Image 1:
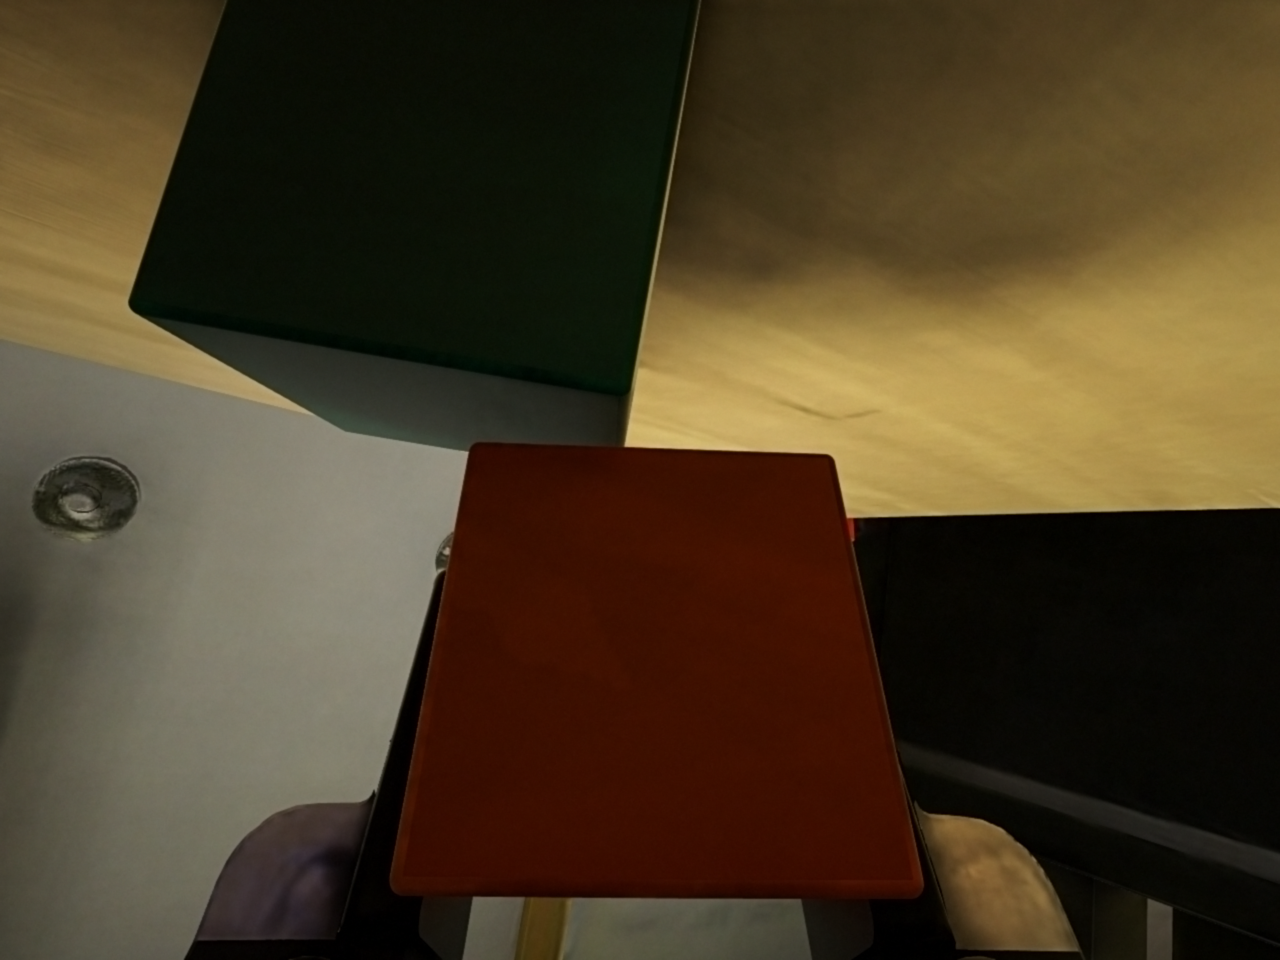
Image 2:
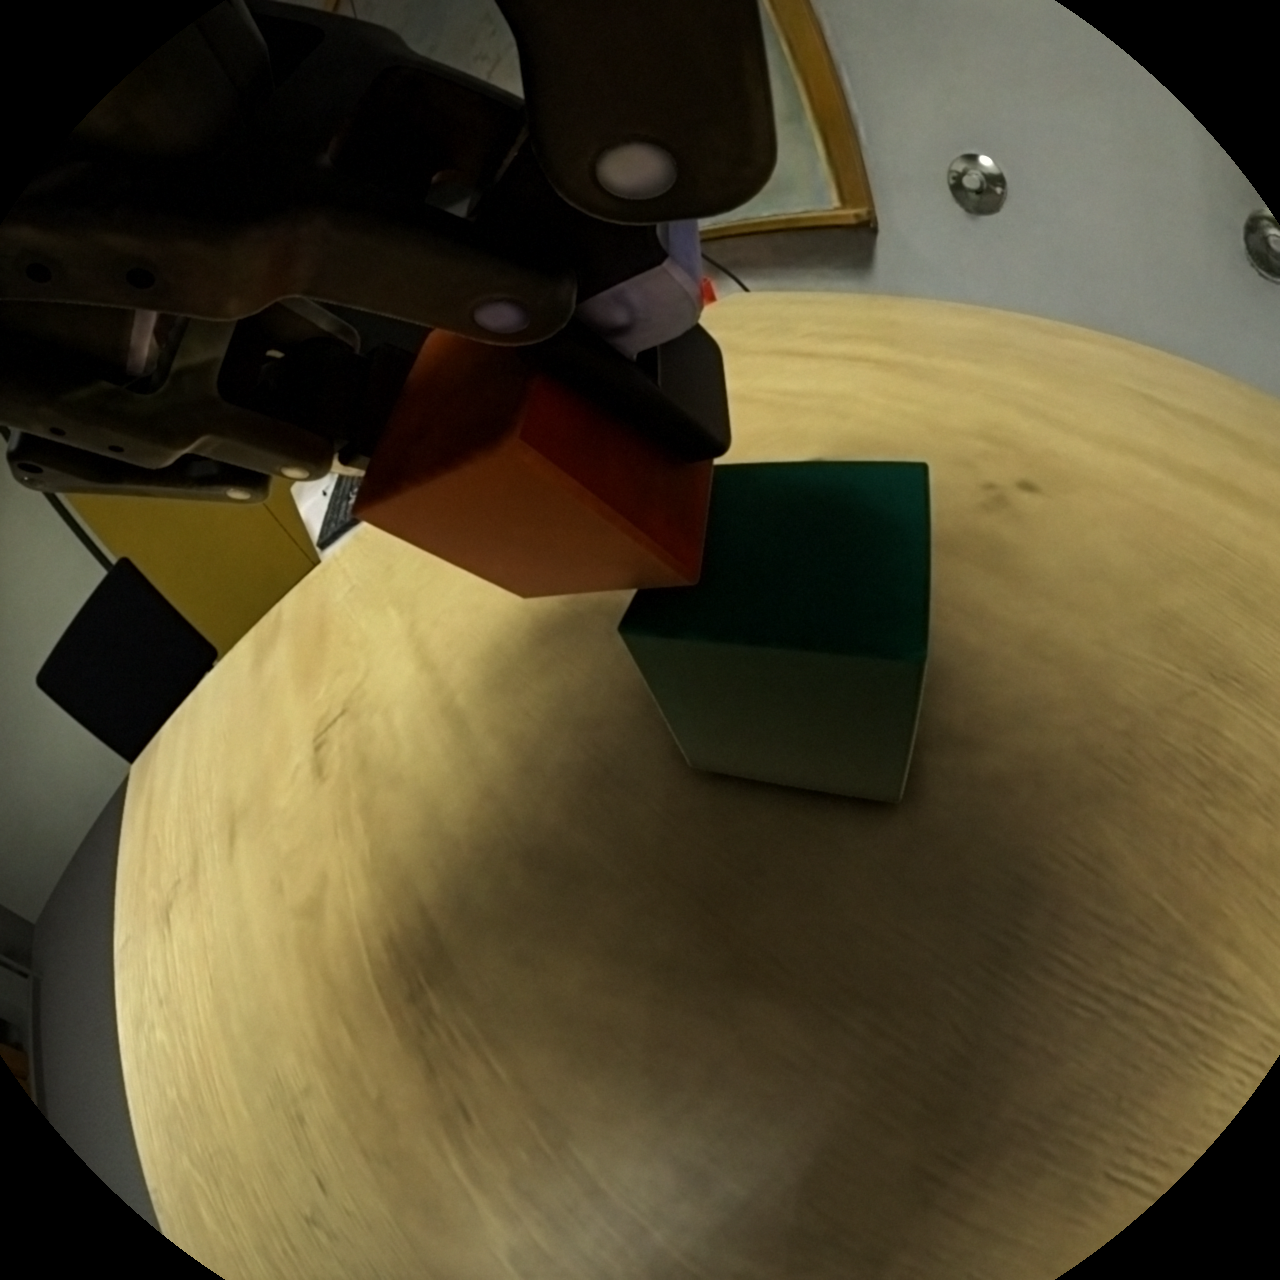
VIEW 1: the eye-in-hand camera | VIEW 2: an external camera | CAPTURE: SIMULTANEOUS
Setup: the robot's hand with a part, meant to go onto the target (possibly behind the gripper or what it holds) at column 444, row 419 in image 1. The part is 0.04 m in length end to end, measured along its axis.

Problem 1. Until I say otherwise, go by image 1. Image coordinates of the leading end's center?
(644, 531)
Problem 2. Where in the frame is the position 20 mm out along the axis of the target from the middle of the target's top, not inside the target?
(412, 563)
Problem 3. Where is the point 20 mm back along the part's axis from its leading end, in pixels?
(643, 685)
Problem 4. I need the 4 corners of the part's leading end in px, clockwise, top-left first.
(467, 436), (836, 449), (758, 592), (513, 586)
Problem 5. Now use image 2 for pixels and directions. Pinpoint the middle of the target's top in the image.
(790, 532)
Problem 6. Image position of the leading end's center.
(619, 496)
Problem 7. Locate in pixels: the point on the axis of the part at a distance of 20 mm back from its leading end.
(546, 438)
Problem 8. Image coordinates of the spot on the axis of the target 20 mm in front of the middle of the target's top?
(768, 433)
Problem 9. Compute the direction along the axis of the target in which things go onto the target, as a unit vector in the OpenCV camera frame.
[0.33, 0.64, 0.69]
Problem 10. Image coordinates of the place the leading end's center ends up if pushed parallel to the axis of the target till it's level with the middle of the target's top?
(639, 540)
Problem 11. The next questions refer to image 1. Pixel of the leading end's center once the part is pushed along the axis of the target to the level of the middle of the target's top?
(656, 451)
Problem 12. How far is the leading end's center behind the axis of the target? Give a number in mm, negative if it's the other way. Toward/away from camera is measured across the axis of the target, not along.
-6.3
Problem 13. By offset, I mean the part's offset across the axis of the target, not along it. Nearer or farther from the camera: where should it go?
farther
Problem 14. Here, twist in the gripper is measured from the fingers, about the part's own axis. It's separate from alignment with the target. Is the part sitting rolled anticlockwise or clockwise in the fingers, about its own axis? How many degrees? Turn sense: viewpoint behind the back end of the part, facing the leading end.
0.4° clockwise
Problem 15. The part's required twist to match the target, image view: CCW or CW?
CW
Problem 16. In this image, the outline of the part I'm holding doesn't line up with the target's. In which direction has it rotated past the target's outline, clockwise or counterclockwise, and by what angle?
Counterclockwise, 2.2°.
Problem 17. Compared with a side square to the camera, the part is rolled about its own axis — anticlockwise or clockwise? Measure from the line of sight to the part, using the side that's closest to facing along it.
clockwise
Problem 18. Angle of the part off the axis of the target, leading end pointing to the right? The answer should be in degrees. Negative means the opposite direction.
-3.6
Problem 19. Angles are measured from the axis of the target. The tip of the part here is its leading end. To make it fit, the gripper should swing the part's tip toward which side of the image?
Right
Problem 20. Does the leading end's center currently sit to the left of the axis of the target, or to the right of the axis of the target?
right
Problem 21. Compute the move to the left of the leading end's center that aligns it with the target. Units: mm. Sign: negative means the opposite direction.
29.0
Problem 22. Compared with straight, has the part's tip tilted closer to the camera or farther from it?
Farther from the camera.
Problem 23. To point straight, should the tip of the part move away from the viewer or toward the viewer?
toward
